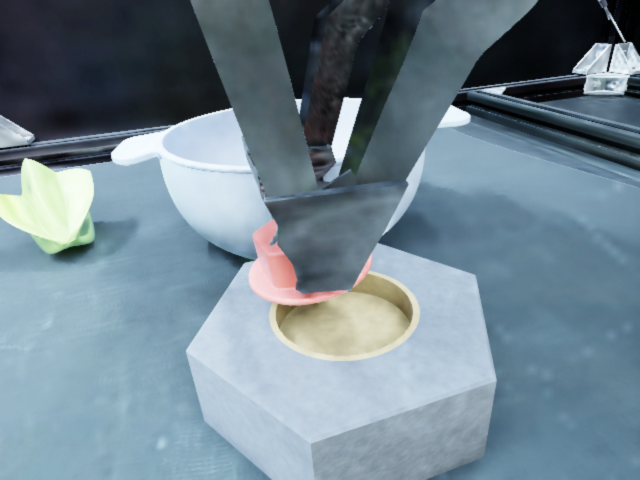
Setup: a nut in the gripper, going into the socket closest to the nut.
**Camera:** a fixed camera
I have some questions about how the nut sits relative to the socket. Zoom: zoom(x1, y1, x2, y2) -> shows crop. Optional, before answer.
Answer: zoom(190, 140, 530, 480)
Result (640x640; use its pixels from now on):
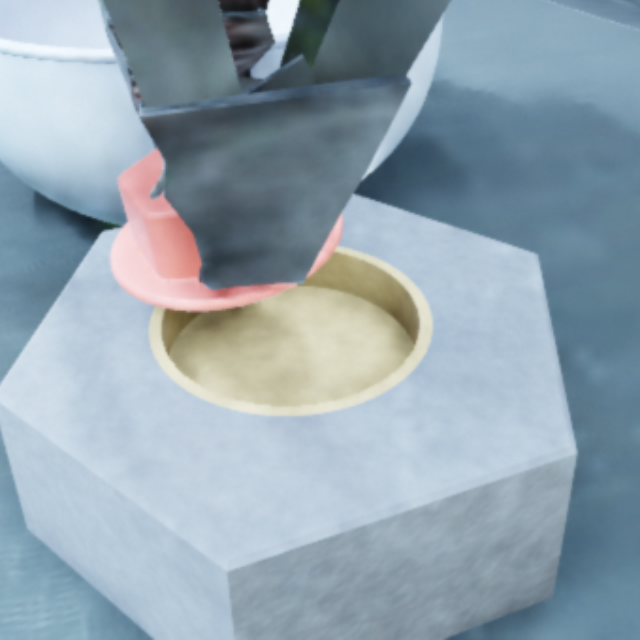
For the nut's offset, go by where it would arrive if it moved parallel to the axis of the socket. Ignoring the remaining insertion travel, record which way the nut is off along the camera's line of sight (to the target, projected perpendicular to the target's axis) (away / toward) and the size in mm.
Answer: Away, 4.7 mm
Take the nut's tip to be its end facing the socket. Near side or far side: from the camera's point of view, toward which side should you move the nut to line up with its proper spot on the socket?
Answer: Near side
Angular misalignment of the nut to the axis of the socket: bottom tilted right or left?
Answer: right
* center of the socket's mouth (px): [288, 316]
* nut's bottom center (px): [227, 240]
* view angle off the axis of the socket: 53.2°
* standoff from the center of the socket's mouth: 10.9 mm
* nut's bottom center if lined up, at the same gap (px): [286, 254]
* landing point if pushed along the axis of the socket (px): [232, 301]
